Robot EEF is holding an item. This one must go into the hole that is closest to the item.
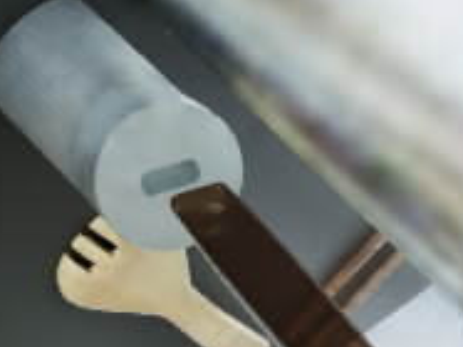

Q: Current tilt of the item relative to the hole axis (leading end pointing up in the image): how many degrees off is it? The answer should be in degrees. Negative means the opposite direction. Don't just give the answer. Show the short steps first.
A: Leading end at [196, 196]
50 mm back along its center line: [253, 261]
If it were straight, that would be at [262, 252]
The difference has a component of 8.6 px down in the image
At about 4.25 px/mm, that's 8.6 / 4.25 = 2.0 mm
Its rear end leans asin(2.0 / 50) = 2° that way, so its leading end points up in the image
Answer: 2

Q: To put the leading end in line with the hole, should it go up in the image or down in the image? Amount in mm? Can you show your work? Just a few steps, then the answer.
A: Leading end at [196, 196], hole at [170, 177]
Gap along the axis ≈ 11.6 mm
Pushed straight in, it lands at [184, 185]
Its miss has a component of 8.9 px down in the image
Scale that way ≈ 3.55 px/mm
Offset = 8.9 / 3.55 = 2.5 mm
Answer: 2.5 mm up
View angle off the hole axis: 21°
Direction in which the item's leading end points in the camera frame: [-0.27, -0.25, 0.93]
